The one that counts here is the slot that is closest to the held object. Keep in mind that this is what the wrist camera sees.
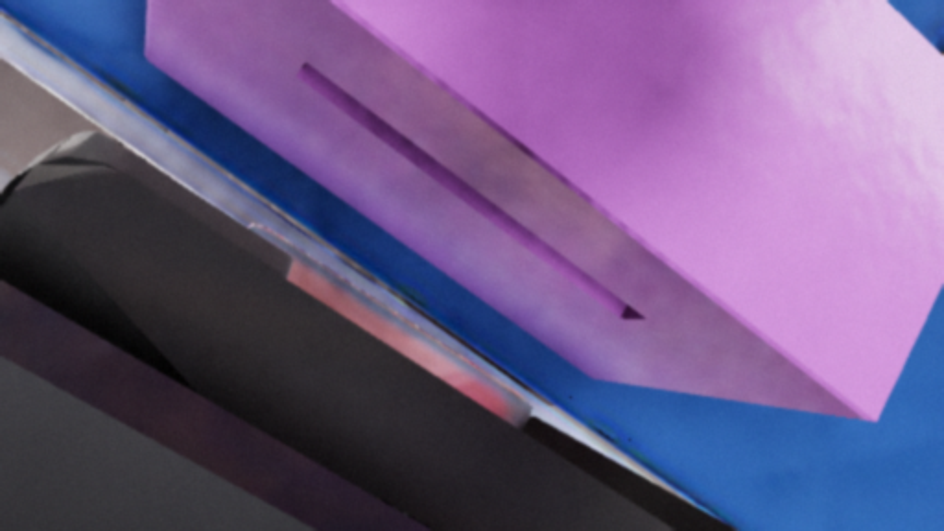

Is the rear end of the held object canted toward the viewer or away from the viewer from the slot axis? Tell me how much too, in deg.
1° away

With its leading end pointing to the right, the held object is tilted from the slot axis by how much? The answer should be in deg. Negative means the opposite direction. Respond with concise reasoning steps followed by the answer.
Leading end at (400, 316)
10 mm back along its center line: (369, 367)
If it were straight, that would be at (368, 366)
The difference has a component of 1.3 px to the right
At about 5.98 px/mm, that's 1.3 / 5.98 = 0.2 mm
Its rear end leans asin(0.2 / 10) = 1° that way, so its leading end points to the left
So: -1

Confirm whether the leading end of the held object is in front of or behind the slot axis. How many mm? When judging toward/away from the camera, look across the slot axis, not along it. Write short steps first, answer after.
Leading end at (400, 316), slot at (477, 201)
Gap along the axis ≈ 17.8 mm
Pushed straight in, it lands at (455, 231)
Its miss has a component of 36.8 px away from the viewer
Scale that way ≈ 1.67 px/mm
Offset = 36.8 / 1.67 = 22.0 mm
So: 22.0 mm behind

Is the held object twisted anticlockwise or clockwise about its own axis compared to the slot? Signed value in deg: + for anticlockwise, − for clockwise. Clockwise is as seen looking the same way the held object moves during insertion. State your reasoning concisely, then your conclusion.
Across its leading end, its midline runs from (255, 220) to (530, 402)
Matched to the slot, that would run from (254, 221) to (533, 403)
So it's rolled about 2° clockwise
So: -2

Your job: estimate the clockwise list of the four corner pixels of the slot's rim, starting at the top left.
(305, 61), (647, 319), (621, 319), (295, 75)

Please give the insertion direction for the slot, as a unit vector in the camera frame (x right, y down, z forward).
[0.52, -0.82, 0.23]

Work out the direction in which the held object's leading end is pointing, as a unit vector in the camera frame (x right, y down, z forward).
[0.50, -0.84, 0.22]

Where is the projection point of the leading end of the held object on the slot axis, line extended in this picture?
(414, 299)
